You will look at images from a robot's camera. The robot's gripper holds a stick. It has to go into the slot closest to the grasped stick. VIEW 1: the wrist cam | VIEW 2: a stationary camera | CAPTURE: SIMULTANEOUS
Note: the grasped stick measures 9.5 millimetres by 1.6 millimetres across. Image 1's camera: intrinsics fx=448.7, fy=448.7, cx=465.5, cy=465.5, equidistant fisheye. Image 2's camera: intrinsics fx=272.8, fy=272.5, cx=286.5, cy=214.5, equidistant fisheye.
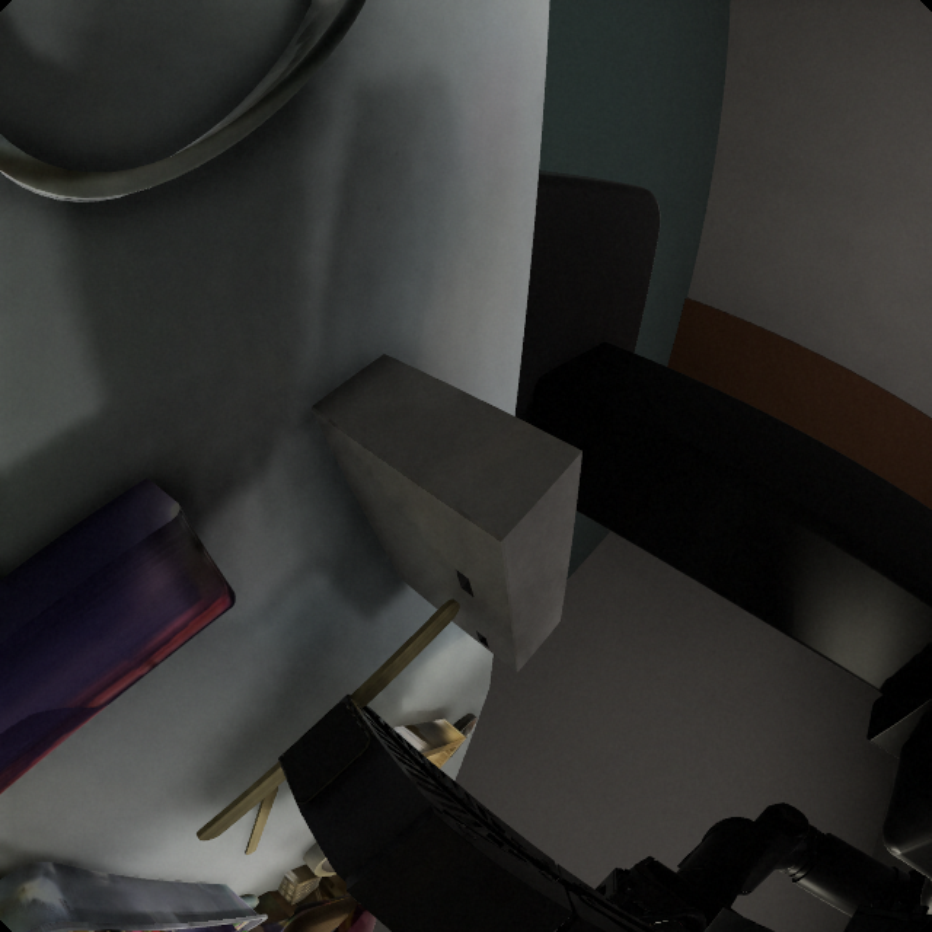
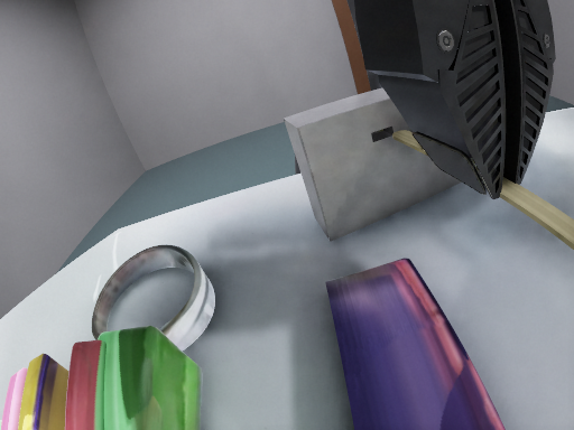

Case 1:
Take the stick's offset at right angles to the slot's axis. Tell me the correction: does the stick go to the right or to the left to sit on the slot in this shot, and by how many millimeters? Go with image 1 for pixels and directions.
To the left, 2.2 millimeters

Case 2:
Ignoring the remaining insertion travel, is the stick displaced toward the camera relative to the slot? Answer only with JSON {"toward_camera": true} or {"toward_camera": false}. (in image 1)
{"toward_camera": false}

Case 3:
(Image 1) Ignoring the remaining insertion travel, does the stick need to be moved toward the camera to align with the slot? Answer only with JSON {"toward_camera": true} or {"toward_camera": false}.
{"toward_camera": true}
